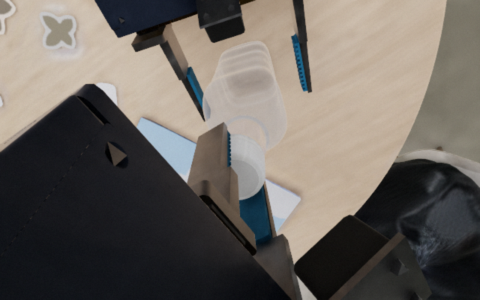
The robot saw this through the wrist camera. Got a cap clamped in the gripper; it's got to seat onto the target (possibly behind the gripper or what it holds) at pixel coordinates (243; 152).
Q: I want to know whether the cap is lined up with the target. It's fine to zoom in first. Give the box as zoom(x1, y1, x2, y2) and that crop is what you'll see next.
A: zoom(200, 100, 300, 200)
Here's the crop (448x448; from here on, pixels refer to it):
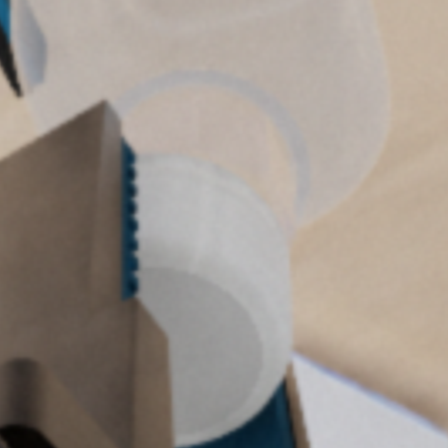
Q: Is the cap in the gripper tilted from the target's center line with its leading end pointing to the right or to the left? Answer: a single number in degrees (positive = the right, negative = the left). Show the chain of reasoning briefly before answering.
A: Leading end at [162, 250]
10 mm back along its center line: [157, 296]
If it were straight, that would be at [158, 289]
The difference has a component of 0.9 px to the left
At about 8.07 px/mm, that's 0.9 / 8.07 = 0.1 mm
Its tail end leans asin(0.1 / 10) = 1° that way, so its leading end points to the right
Final answer: 1
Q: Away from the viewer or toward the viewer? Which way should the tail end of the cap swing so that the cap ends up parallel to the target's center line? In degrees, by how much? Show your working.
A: Leading end at [162, 250]
10 mm back along its center line: [157, 296]
If it were straight, that would be at [158, 289]
The difference has a component of 6.9 px away from the viewer
At about 6.87 px/mm, that's 6.9 / 6.87 = 1.0 mm
Its tail end leans asin(1.0 / 10) = 6° that way, so its leading end points toward the viewer
Final answer: 6° toward
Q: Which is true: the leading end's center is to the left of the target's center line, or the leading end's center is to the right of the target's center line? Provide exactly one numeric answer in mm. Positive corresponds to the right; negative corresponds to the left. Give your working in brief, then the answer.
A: Leading end at [162, 250], target at [192, 234]
Gap along the axis ≈ 4.3 mm
Pushed straight on, it lands at [163, 234]
Its miss has a component of 28.7 px to the left
Scale that way ≈ 7.52 px/mm
Offset = 28.7 / 7.52 = 3.8 mm
Final answer: -3.8
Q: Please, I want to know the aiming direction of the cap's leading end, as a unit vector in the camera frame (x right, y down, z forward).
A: [0.05, -0.55, 0.83]
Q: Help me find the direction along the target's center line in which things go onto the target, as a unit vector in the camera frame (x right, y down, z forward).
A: [0.03, -0.47, 0.88]
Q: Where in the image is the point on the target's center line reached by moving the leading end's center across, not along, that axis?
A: [191, 249]
